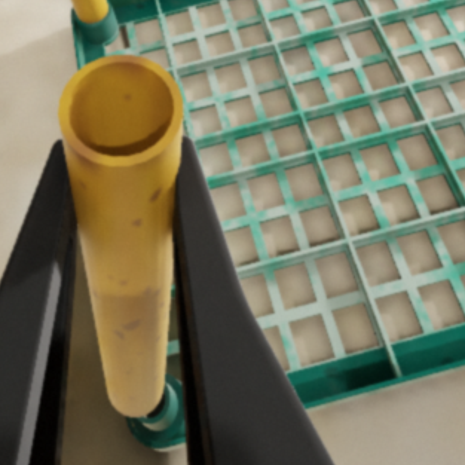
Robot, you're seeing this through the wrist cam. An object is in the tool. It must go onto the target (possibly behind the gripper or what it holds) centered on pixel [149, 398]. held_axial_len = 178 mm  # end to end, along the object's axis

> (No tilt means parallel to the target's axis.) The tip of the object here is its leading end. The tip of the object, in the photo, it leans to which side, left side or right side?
left

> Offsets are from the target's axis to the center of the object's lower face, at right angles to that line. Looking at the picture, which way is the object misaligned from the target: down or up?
Up

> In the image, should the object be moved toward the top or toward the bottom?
Bottom

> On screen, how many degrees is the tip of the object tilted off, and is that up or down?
5°, down

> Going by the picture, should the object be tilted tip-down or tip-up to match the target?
tip-up

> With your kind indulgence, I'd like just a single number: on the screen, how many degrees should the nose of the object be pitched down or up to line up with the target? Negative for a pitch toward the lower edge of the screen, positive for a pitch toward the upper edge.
+5°
